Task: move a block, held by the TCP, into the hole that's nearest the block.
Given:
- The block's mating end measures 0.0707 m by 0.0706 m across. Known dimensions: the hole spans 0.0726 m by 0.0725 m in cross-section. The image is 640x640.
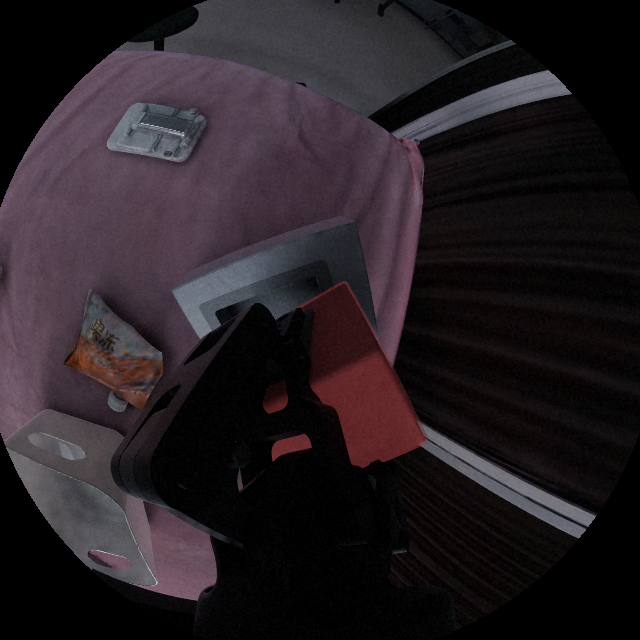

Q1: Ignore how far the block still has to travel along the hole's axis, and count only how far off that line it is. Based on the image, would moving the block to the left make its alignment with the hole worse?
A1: No
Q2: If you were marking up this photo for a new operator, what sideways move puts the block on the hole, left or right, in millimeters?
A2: Left, 26.3 mm
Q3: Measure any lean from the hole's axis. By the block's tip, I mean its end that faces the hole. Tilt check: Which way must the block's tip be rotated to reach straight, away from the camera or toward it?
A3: The tip must be rotated 4° toward the camera.
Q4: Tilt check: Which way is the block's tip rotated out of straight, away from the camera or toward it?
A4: The tip is rotated 4° away from the camera.
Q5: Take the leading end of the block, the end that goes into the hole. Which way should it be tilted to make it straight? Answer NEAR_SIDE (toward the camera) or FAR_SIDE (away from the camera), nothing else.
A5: NEAR_SIDE
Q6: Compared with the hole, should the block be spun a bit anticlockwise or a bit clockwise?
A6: clockwise
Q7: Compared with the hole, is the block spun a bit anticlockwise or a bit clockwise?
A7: anticlockwise
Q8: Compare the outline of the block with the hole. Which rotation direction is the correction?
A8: Clockwise
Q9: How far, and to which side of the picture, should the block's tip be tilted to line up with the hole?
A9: 5° to the left
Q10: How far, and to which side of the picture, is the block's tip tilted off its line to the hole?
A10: 5° to the right
